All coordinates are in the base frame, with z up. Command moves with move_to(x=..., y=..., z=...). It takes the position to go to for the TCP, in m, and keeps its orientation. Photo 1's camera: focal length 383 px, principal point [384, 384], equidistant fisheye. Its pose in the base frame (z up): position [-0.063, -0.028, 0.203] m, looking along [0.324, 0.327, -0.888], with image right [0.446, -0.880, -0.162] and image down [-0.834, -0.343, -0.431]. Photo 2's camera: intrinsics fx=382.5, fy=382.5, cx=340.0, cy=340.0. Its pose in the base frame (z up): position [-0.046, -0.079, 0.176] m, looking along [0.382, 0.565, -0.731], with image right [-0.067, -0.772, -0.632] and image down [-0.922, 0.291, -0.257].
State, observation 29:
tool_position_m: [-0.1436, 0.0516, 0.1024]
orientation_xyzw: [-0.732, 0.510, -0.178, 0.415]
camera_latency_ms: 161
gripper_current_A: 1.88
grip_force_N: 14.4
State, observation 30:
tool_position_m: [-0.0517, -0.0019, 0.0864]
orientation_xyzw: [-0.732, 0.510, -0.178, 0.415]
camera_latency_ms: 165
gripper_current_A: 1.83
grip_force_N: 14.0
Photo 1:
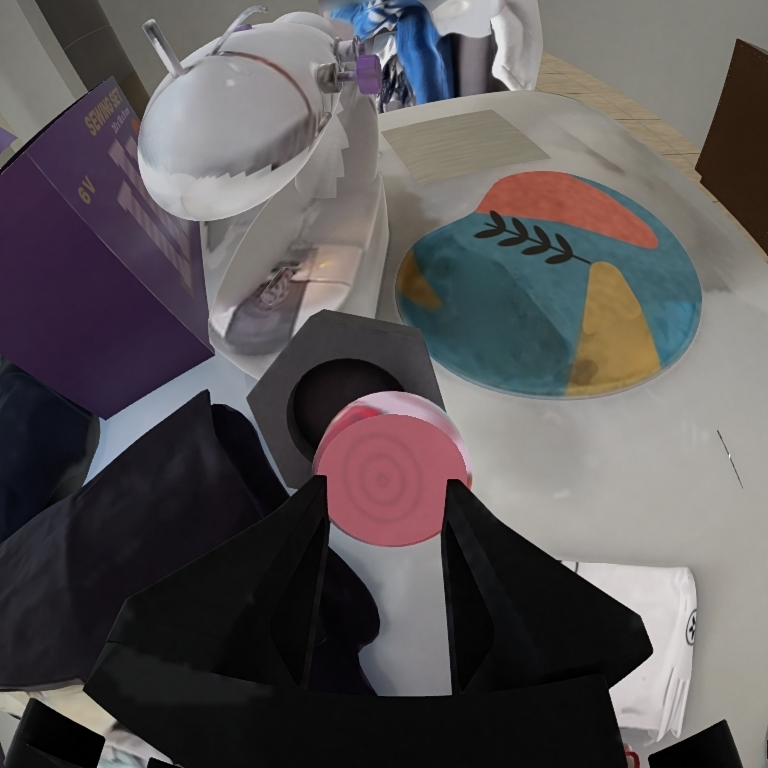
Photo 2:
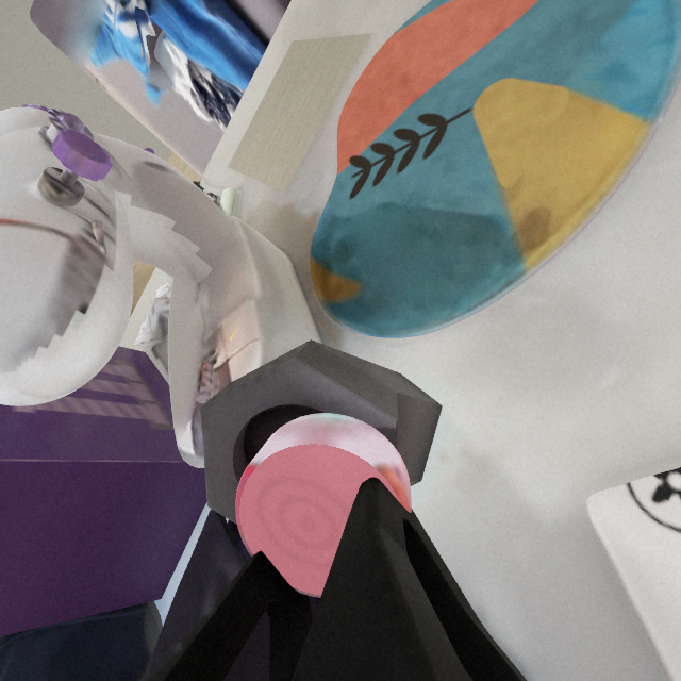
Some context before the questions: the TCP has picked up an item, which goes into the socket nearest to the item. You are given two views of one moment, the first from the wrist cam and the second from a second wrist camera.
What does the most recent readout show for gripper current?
1.83 A
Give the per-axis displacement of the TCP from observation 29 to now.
[0.0919, -0.0535, -0.0160]
